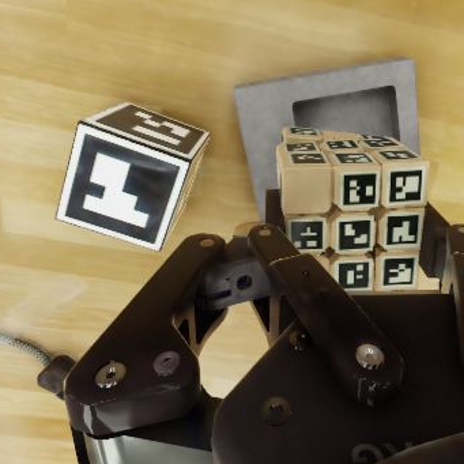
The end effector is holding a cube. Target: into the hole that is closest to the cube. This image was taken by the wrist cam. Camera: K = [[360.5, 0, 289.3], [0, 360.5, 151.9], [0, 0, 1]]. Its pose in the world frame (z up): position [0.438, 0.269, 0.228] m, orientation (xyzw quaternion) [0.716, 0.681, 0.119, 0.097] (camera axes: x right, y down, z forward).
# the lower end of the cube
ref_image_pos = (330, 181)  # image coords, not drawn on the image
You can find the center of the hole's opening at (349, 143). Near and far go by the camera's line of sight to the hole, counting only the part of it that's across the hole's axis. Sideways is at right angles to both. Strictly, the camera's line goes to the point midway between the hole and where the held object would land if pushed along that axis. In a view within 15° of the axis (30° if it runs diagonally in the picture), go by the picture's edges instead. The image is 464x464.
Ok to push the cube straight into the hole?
Not yet. Turn the cube 15.5° counterclockwise, as seen from its rear end. Shift the cube 19.7 mm right and 5.3 mm closer to the camera. Then guide it straight in.
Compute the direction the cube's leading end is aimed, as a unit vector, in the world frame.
[0.02, -0.01, -1.00]
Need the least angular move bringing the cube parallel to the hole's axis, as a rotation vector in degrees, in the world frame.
[0, 1, 0]
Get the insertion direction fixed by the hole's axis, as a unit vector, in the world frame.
[0.00, 0.00, -1.00]
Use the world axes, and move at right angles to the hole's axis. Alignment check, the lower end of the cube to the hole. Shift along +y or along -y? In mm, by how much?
15.4 mm +y
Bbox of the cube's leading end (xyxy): [272, 125, 391, 232]
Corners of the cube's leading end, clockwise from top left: (283, 125), (391, 136), (373, 232), (272, 224)
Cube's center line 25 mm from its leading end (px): (338, 201)
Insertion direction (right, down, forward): [-0.04, -0.30, 0.95]
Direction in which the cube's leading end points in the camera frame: [-0.04, -0.29, 0.96]
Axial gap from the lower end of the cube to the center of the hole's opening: 25.7 mm
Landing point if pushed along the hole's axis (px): (324, 165)
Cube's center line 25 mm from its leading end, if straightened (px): (337, 201)
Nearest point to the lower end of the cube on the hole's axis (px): (359, 156)
